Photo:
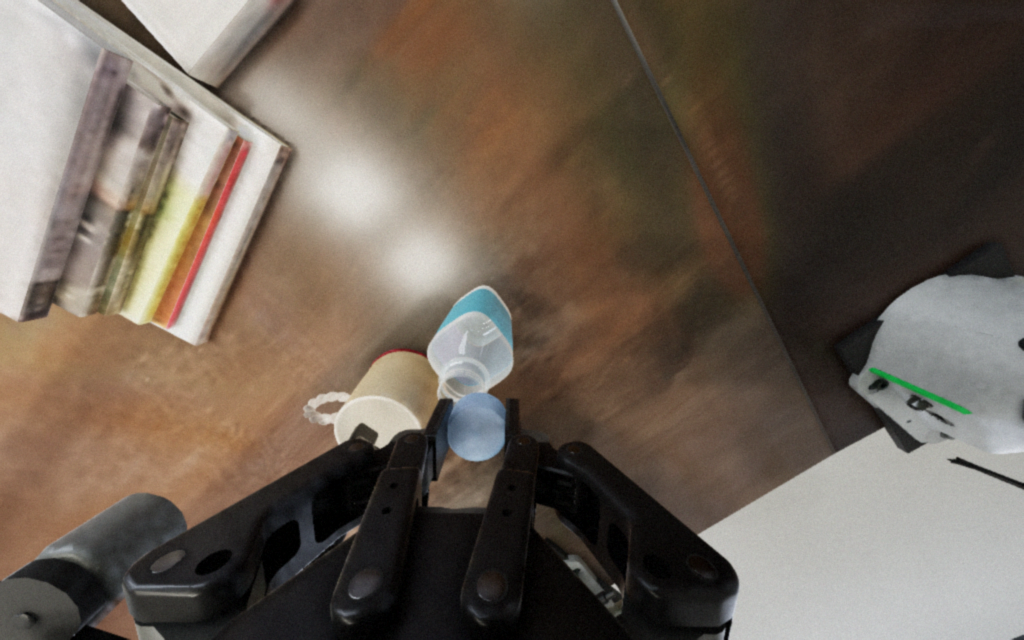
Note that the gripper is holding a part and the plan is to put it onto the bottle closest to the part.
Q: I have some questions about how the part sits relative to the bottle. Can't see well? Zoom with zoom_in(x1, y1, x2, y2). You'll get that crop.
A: zoom_in(420, 360, 560, 500)
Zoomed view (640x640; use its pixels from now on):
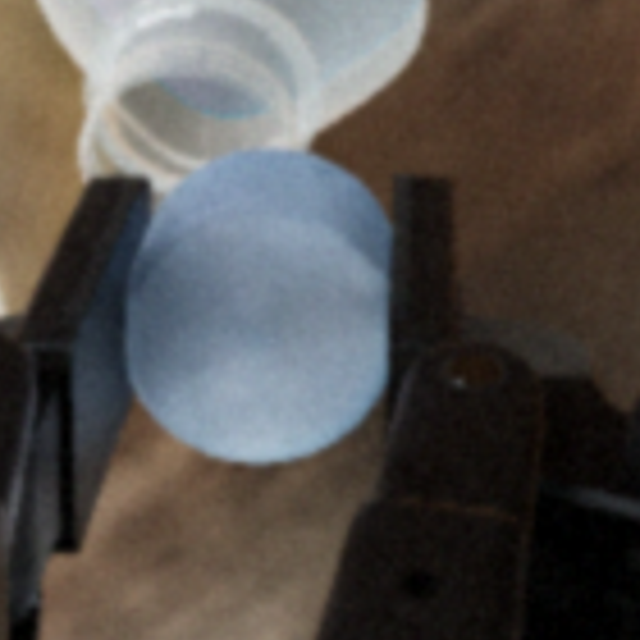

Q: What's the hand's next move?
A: Tilt the part's tail end 2° right and 12° farther from the camera, pivoting on its leading end. Shift the part 12.7 mm left and 5.2 mm closer to the camera. Then guide it straight on.

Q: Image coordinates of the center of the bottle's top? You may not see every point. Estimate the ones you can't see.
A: (186, 162)

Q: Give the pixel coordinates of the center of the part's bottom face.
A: (270, 272)

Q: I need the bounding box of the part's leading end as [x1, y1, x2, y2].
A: [140, 146, 400, 395]

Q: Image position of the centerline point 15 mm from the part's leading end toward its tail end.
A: (258, 332)

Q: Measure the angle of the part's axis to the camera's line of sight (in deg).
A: 25°

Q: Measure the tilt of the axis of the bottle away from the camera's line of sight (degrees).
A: 34°

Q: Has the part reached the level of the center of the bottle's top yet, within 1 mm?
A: no

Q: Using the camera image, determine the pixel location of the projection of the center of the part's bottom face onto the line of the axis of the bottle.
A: (171, 216)

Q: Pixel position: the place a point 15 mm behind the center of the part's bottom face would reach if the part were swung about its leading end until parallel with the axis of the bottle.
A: (258, 359)

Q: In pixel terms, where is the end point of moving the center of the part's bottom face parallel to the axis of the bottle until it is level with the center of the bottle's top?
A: (278, 215)
